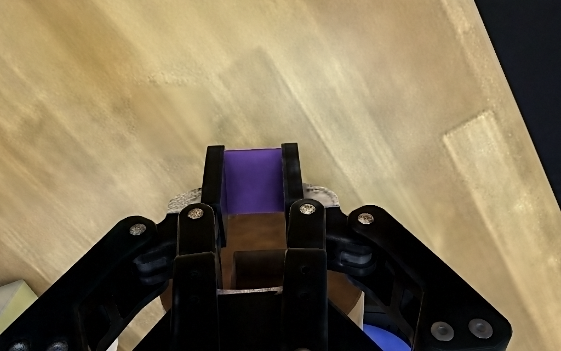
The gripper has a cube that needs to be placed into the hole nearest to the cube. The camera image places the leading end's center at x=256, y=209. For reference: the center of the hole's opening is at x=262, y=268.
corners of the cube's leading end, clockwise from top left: x=228, y=206, x=285, y=204, x=288, y=212, x=224, y=215
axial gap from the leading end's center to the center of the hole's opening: 32.1 mm
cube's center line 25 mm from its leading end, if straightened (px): x=252, y=156
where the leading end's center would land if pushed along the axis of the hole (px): x=261, y=268

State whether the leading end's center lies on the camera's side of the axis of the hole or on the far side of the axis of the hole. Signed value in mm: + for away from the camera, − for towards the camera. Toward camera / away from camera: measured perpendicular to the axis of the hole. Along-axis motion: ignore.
-0.2

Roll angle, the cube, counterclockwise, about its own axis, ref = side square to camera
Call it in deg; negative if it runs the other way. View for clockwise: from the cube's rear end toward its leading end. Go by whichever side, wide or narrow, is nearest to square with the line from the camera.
-1.3

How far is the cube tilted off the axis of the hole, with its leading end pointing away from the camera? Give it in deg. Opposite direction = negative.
-24.9

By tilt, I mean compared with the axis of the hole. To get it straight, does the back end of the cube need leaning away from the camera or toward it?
Toward the camera

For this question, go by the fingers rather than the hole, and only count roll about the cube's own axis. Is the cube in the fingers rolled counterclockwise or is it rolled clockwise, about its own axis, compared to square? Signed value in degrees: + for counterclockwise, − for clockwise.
1.0
